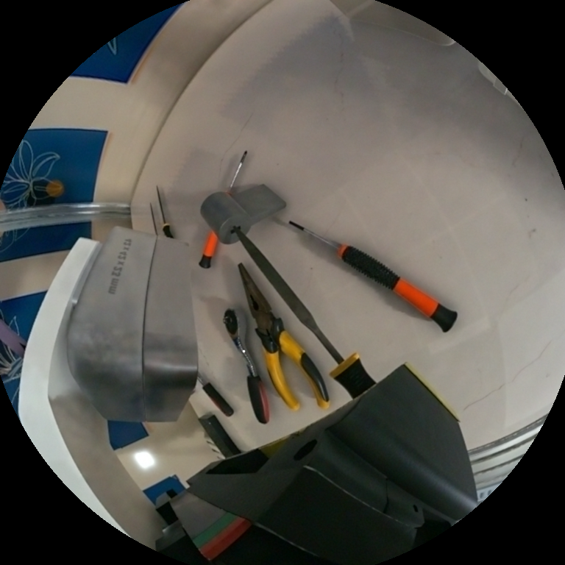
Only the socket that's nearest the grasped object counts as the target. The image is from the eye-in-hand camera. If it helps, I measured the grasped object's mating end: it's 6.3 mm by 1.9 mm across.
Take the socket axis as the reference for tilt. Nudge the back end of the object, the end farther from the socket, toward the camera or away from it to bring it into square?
Away from it
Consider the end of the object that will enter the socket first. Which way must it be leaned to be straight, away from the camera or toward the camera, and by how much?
Toward the camera, 7°
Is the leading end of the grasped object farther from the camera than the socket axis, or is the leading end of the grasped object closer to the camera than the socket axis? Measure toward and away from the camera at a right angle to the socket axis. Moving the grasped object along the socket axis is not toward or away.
closer
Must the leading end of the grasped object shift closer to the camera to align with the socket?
no
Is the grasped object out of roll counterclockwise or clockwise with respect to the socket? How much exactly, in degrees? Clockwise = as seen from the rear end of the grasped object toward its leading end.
Can't tell exactly from this view: somewhere between 41° clockwise and 7° counterclockwise. I'd look again from closer, or from another side.
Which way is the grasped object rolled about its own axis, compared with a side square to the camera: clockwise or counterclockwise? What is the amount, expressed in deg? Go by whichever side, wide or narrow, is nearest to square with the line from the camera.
Can't tell exactly from this view: probably between 32° clockwise and 15° counterclockwise. A closer look or another angle would help.
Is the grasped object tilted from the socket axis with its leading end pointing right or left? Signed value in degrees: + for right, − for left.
2
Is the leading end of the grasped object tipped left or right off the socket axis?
right
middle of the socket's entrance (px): [235, 229]
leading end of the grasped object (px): [233, 226]
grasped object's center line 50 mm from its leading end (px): [270, 272]
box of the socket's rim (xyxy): [230, 225, 240, 234]
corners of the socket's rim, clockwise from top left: [230, 230], [240, 225], [240, 229], [231, 234]
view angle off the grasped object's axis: 44°
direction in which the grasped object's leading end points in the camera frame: [-0.56, -0.71, 0.43]
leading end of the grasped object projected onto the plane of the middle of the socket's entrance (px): [231, 223]
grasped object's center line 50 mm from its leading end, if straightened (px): [274, 274]
